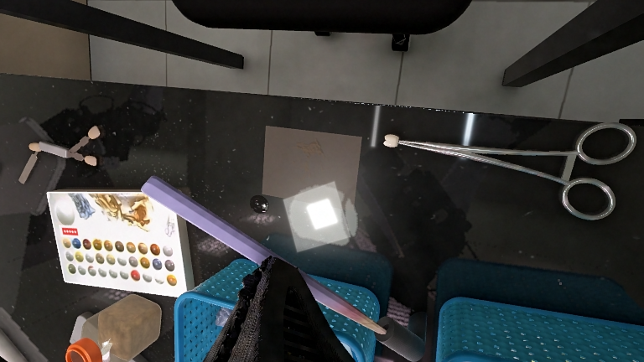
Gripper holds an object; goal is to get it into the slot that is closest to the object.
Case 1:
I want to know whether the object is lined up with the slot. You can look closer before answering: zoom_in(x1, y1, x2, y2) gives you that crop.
zoom_in(310, 262, 410, 362)
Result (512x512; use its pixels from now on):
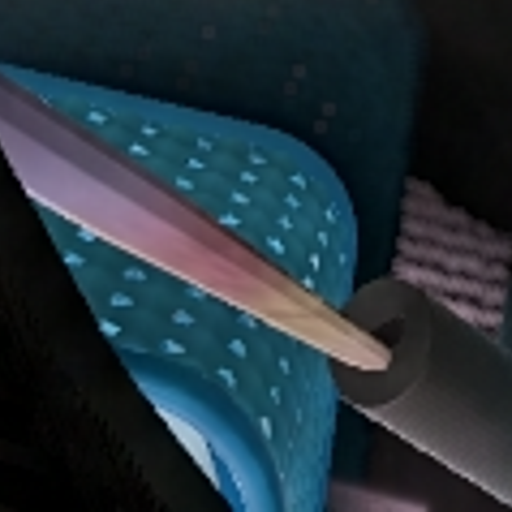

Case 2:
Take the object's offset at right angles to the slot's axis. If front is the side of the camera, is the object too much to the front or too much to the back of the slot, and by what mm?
Too much to the front, 4 mm.

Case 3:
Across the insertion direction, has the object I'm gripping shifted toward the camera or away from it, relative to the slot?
It has shifted toward the camera.
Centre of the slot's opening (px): (378, 340)
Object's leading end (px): (383, 365)
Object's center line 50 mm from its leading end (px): (57, 160)
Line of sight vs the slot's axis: 43.4°
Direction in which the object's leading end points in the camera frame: [0.70, 0.58, 0.42]
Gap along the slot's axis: 2 mm
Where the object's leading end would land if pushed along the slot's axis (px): (392, 371)
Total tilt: 0.8°
